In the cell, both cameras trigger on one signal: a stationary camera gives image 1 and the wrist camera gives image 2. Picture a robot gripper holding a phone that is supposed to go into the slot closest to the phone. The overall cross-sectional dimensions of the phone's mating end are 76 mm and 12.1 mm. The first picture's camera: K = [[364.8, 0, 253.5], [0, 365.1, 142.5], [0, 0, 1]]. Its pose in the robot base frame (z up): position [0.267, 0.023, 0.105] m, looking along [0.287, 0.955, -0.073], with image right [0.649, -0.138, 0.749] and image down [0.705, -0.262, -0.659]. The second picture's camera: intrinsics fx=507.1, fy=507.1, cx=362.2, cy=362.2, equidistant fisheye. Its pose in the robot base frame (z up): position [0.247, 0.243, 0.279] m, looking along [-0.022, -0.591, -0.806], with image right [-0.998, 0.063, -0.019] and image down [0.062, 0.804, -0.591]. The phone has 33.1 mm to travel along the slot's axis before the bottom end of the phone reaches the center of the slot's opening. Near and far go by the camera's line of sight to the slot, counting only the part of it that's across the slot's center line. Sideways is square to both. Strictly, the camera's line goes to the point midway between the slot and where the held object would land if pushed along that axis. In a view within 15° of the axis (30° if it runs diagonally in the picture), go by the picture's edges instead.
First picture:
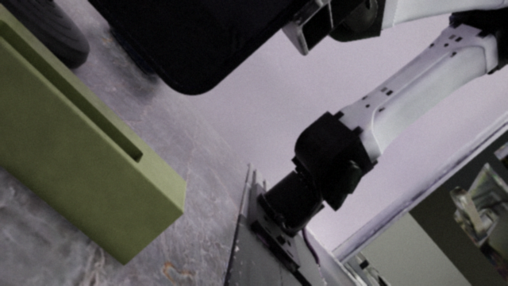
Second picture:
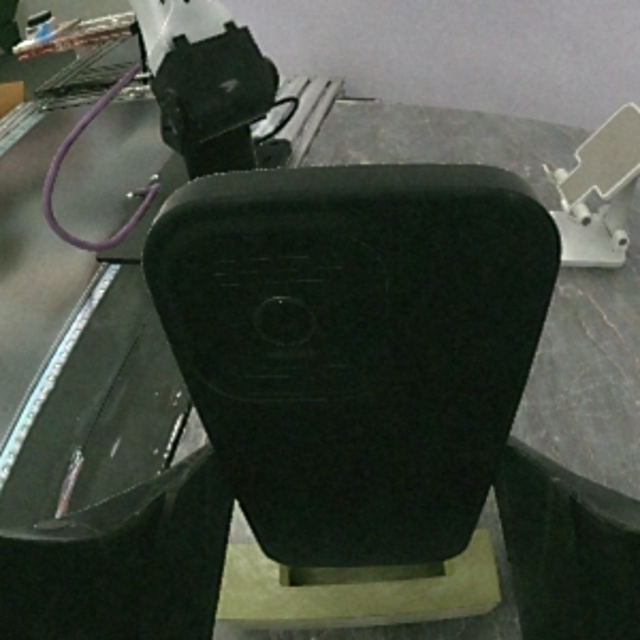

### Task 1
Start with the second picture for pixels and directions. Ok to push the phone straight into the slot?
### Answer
No. Swing the phone's rear end 7° down in the image, pivoting on its lower end. Turn it 2° counterclockwise, as seen from its rear end. Shift the phone 3 mm up in the image. Then push it straight in.
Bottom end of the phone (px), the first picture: (129, 41)
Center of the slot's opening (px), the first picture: (72, 93)
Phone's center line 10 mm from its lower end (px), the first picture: (145, 25)
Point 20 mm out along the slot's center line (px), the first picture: (105, 62)
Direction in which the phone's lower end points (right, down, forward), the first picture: [-0.76, 0.62, 0.20]
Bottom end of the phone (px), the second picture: (365, 554)
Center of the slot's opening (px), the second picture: (366, 566)
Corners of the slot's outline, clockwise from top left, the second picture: (278, 553), (451, 542), (456, 575), (279, 586)
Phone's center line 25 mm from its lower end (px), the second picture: (364, 527)
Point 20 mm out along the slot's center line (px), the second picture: (366, 555)
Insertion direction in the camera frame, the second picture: [0.02, 0.59, 0.81]
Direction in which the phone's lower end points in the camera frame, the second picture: [0.03, 0.69, 0.72]
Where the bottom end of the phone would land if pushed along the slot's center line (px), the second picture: (366, 572)
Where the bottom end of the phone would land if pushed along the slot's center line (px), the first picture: (74, 92)
